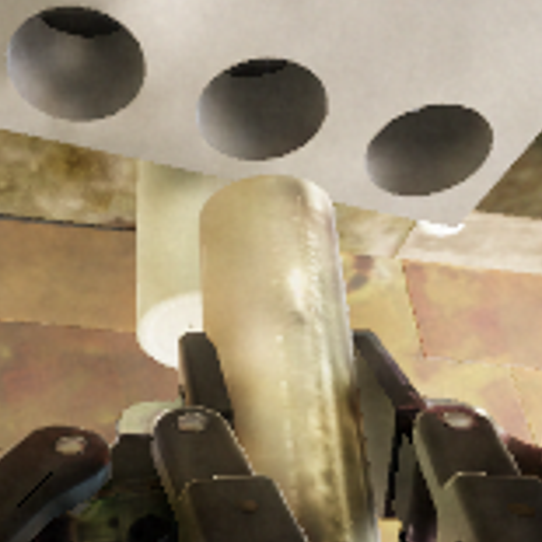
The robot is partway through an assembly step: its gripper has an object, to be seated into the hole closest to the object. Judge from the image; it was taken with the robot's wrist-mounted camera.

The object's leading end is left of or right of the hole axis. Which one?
Left
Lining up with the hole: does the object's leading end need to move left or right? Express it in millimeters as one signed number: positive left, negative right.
-1.7
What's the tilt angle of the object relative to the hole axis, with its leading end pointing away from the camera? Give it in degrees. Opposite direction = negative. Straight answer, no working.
-4.4
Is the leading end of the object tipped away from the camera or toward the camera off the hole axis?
Toward
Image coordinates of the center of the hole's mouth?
[261, 112]
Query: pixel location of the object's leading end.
[264, 217]
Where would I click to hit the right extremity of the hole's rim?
[328, 103]
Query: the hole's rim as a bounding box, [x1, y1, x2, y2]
[196, 57, 328, 160]
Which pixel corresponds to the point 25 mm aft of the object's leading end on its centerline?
[273, 312]
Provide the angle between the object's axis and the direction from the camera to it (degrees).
52.1
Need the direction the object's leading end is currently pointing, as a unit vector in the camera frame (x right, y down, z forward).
[-0.01, -0.86, 0.51]
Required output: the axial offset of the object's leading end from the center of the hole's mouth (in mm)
31.7
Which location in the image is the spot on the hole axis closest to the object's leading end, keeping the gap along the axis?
[271, 209]
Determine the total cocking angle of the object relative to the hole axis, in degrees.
4.4
